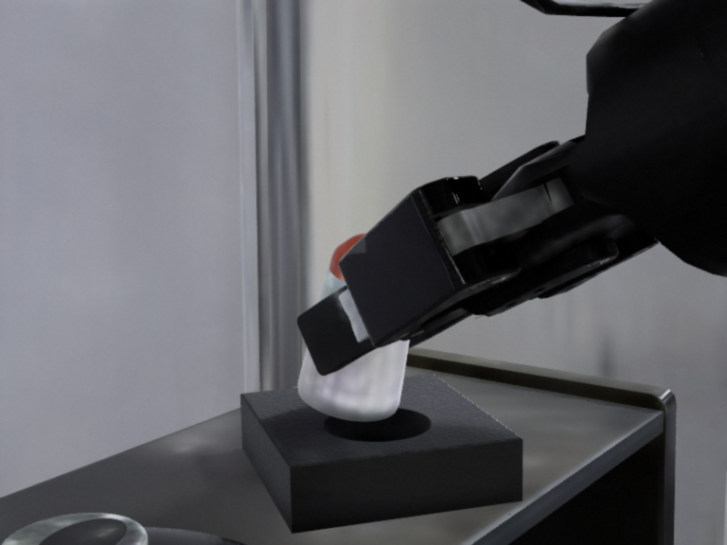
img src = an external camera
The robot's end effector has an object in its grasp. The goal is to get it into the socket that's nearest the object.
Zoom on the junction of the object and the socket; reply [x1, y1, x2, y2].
[230, 260, 490, 520]
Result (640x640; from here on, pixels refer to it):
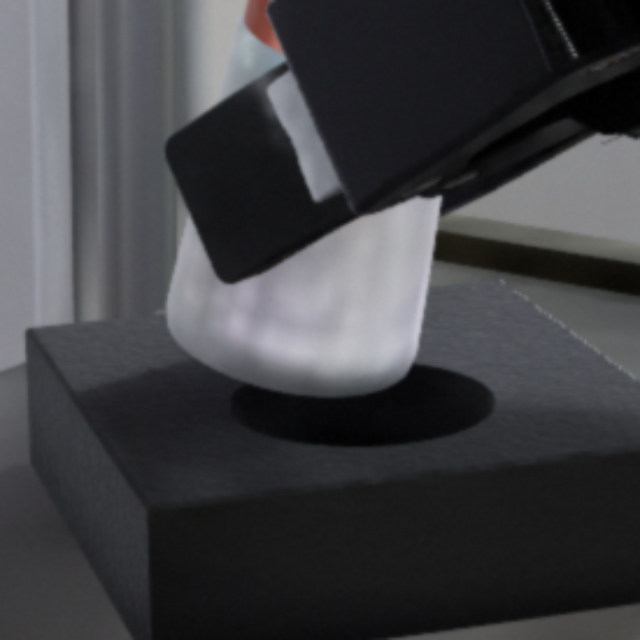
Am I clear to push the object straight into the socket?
Not yet. Tilt the object's back end 12° left and 9° to the far side, pivoting on its leading end. Move the object 9.8 mm right and 8.8 mm to the near side. Then push it straight in.
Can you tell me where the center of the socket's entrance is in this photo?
(361, 401)
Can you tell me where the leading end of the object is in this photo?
(289, 338)
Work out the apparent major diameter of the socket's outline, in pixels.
268 px
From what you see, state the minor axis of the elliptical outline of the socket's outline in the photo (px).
85 px
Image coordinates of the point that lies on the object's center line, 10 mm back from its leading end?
(302, 274)
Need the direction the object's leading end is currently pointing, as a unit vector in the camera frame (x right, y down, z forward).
[-0.19, 0.93, 0.33]
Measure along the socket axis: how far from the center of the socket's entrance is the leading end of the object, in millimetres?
6.4 mm
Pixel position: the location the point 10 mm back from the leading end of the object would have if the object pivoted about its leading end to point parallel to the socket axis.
(287, 269)
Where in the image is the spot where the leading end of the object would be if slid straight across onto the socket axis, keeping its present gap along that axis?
(361, 356)
